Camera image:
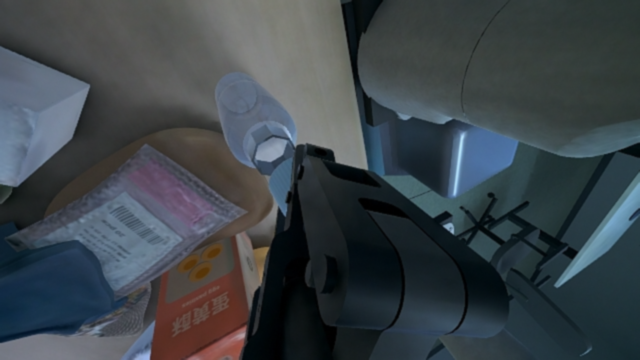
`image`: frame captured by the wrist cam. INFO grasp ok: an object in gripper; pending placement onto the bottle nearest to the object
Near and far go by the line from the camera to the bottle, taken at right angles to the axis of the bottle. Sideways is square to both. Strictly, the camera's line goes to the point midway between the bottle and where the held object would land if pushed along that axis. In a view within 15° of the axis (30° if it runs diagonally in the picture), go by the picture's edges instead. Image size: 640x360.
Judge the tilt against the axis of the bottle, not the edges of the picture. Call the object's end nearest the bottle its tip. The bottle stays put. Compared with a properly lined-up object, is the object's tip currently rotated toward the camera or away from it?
The tip is rotated 16° toward the camera.
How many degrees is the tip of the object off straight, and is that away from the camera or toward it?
16°, toward the camera
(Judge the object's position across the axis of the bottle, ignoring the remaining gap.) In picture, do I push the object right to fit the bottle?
No
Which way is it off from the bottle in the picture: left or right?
Right
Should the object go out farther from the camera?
No
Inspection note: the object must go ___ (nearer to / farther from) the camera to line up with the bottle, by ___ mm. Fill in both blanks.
Nearer to, 12 mm
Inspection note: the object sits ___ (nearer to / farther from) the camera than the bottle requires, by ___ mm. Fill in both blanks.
Farther from, 12 mm
